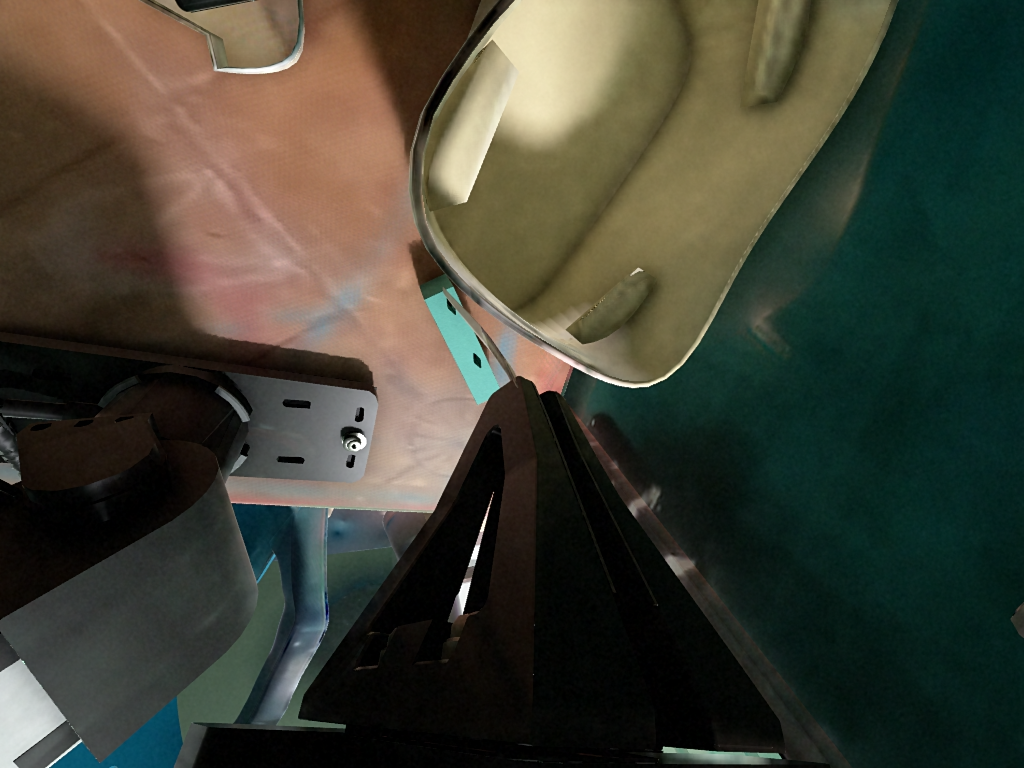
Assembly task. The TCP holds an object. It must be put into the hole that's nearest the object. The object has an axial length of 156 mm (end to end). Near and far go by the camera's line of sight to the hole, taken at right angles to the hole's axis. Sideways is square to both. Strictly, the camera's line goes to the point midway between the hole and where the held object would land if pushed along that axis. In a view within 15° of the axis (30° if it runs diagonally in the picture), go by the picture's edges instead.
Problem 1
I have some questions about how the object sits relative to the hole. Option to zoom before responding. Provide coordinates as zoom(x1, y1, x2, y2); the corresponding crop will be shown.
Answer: zoom(390, 240, 490, 340)
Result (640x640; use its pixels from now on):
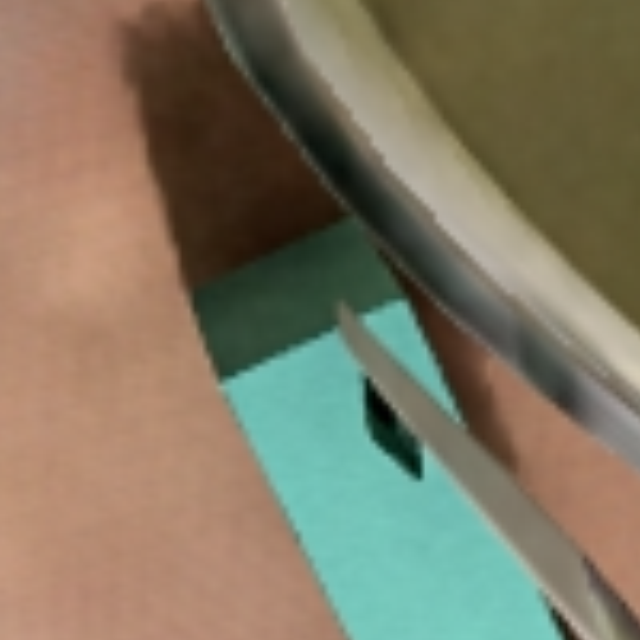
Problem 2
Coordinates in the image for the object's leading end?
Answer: (352, 335)
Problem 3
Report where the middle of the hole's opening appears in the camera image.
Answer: (392, 423)
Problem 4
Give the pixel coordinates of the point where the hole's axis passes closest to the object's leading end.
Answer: (399, 437)
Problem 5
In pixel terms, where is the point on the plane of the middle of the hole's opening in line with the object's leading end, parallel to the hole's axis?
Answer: (345, 322)
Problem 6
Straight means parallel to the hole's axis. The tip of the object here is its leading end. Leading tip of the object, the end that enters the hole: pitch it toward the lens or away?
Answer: Toward the lens
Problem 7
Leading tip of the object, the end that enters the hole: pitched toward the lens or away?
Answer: Away
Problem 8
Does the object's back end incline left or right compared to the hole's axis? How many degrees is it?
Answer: 2° right
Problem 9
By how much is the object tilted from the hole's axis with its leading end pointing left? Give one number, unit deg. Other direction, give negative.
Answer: 2
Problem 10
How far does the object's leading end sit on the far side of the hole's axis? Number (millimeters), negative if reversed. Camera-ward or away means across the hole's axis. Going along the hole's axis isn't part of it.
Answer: -10
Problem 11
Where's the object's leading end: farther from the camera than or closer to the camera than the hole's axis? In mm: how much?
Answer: 10 mm closer
